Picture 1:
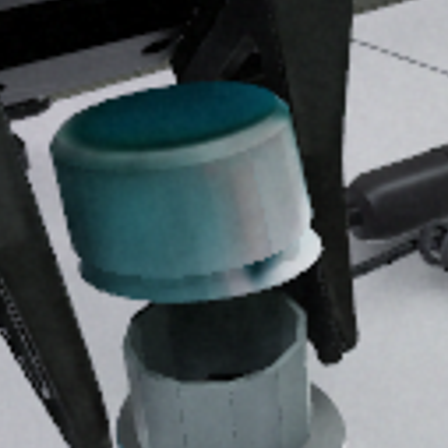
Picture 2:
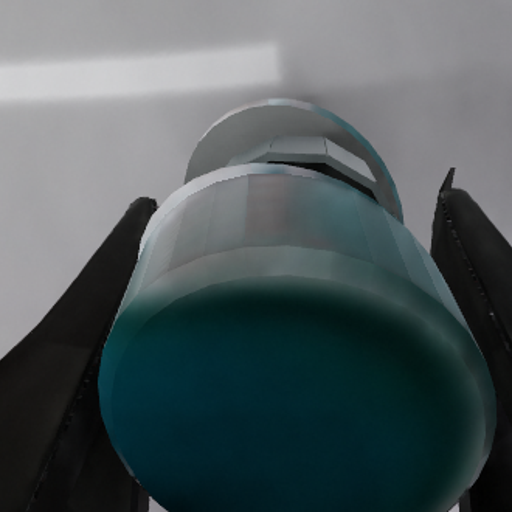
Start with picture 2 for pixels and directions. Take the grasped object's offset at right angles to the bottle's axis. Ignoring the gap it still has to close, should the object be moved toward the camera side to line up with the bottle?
Yes
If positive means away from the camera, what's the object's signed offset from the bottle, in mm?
+4.7 mm
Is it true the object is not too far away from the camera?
No
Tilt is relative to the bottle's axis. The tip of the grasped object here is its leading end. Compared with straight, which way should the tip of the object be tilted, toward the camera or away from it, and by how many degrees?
Away from the camera, 10°
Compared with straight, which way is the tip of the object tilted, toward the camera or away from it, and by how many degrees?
Toward the camera, 10°
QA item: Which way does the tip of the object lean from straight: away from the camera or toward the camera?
The tip leans 10° toward the camera.
